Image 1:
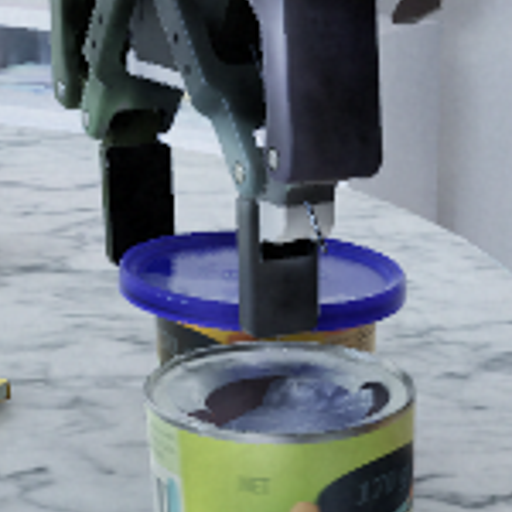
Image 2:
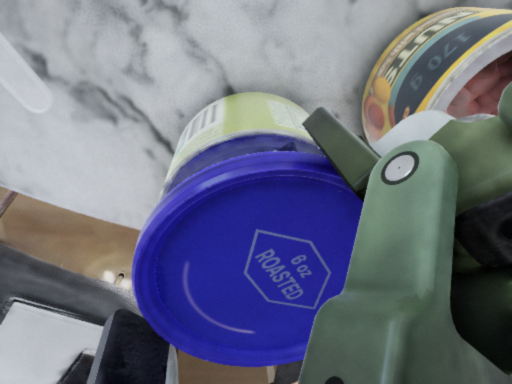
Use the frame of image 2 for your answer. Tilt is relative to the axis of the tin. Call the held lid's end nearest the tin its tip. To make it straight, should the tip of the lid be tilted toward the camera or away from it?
The tip should be tilted 2° away from the camera.
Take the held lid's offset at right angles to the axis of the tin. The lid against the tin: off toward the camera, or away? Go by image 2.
toward the camera
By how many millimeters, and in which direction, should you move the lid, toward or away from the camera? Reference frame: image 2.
4.9 mm away from the camera
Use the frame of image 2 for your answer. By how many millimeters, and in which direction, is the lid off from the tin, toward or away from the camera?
4.9 mm toward the camera
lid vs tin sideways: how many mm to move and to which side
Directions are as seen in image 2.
1.1 mm, left
